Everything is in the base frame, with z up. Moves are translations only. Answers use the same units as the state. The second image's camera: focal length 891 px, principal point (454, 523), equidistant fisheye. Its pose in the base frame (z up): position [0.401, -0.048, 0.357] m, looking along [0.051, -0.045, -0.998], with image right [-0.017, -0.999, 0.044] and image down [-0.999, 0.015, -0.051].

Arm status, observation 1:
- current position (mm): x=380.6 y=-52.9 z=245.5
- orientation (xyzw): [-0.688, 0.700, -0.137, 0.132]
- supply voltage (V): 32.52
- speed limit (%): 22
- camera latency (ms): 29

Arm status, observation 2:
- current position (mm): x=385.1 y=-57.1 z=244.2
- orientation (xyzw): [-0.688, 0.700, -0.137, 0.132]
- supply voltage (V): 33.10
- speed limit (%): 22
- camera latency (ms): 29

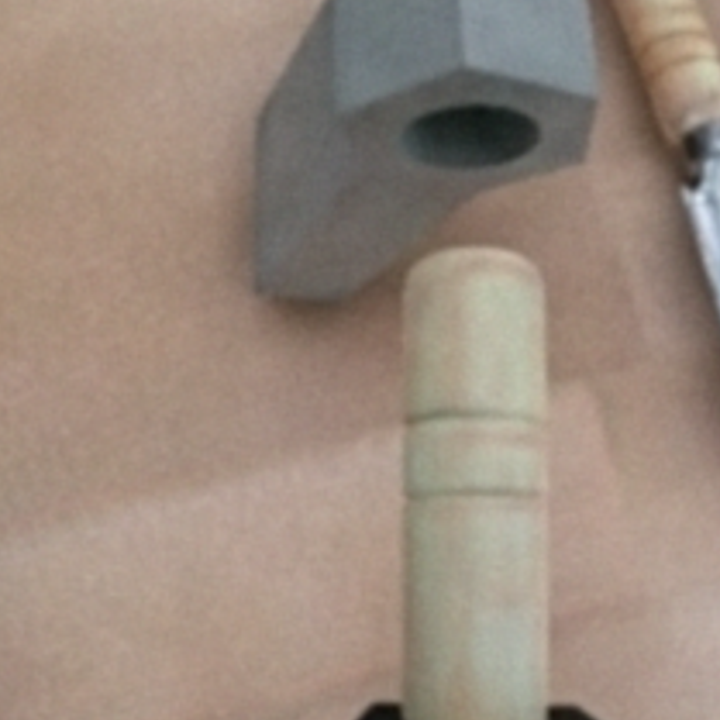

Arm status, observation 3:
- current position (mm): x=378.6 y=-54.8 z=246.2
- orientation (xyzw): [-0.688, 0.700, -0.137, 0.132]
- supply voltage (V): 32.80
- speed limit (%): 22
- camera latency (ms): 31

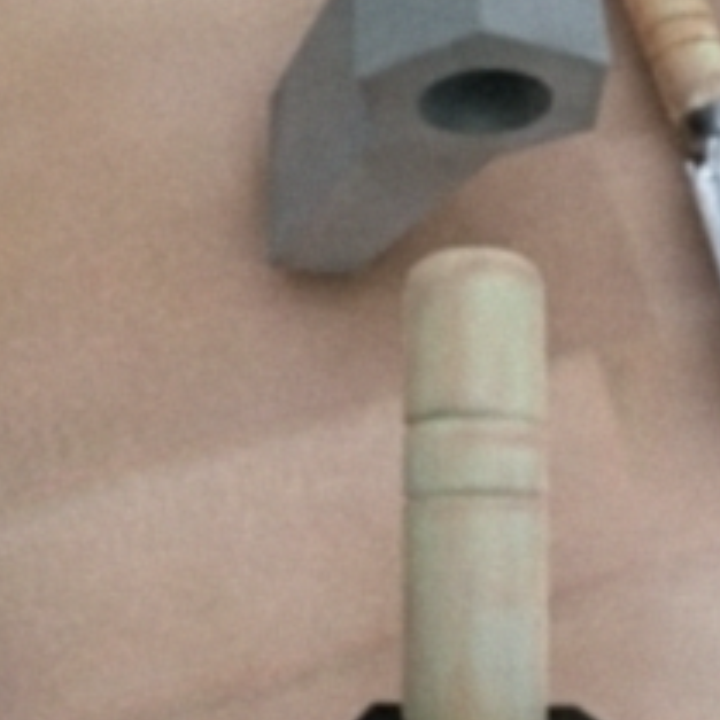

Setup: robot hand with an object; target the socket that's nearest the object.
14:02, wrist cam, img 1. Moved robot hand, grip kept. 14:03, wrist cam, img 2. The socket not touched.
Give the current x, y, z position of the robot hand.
x=378.6 y=-54.8 z=246.2
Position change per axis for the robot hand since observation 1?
x=-2.0 y=-1.9 z=0.7
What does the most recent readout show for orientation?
[-0.688, 0.700, -0.137, 0.132]
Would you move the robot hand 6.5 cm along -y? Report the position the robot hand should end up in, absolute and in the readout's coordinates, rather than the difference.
x=378.6 y=-119.8 z=246.2
